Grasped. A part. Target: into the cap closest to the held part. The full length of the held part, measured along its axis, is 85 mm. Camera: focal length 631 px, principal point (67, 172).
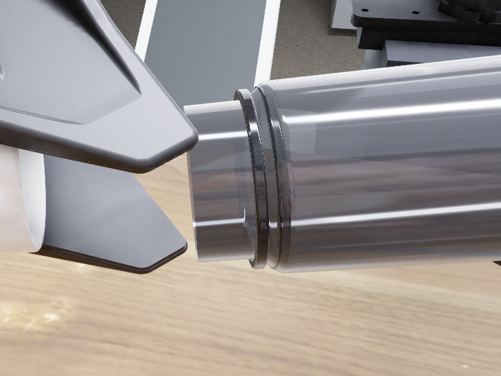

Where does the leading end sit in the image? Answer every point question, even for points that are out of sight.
(190, 183)
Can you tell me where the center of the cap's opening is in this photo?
(33, 164)
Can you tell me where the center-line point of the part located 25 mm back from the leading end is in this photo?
(326, 172)
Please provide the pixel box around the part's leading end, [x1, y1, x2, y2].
[183, 105, 197, 262]
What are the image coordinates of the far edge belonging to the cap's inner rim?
(43, 165)
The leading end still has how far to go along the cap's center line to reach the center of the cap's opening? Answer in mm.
31.0 mm
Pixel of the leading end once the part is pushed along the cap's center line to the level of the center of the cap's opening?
(32, 195)
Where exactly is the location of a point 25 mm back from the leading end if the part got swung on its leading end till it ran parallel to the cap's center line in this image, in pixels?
(323, 173)
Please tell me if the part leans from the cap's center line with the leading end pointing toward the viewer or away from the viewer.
away
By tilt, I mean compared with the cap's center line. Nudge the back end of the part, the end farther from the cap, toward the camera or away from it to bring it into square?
Away from it
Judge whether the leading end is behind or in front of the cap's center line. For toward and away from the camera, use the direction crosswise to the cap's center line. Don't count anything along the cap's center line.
in front
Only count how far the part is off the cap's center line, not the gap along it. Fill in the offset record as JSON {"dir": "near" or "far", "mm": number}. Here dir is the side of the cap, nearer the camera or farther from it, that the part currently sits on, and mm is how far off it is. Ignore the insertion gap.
{"dir": "near", "mm": 4.8}
